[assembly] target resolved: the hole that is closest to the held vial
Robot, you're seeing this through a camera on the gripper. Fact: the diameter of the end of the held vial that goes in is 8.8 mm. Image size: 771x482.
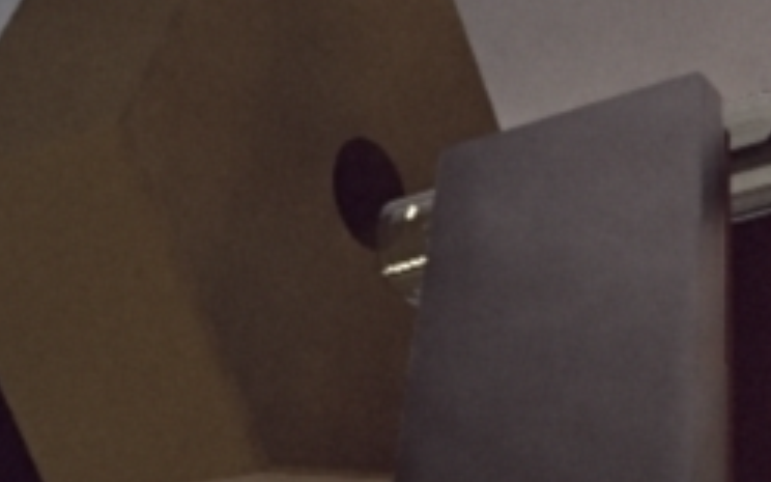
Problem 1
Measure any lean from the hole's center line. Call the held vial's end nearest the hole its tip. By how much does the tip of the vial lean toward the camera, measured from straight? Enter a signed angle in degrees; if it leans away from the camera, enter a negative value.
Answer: 2°
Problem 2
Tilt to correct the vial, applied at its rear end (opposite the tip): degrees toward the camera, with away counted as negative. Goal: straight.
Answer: 2°
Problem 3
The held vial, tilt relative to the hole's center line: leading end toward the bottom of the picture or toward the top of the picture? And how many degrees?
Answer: 2 degrees down
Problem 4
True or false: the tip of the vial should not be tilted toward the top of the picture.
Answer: False
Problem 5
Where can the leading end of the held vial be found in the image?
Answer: [403, 254]
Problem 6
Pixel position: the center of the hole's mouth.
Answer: [370, 194]
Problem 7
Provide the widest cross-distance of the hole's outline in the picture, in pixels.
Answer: 117
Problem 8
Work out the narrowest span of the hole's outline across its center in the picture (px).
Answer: 69
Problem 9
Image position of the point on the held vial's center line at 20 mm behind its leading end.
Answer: [613, 195]
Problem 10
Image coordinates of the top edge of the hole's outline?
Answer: [356, 137]
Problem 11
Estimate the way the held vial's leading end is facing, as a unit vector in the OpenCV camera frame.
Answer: [-0.88, 0.23, 0.41]
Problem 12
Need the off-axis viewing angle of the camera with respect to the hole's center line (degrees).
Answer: 54
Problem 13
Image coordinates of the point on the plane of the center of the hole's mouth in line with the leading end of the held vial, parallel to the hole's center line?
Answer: [382, 259]
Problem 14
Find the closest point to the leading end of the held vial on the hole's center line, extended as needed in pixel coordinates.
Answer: [391, 189]
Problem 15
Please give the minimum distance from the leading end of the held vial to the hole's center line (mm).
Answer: 5.5
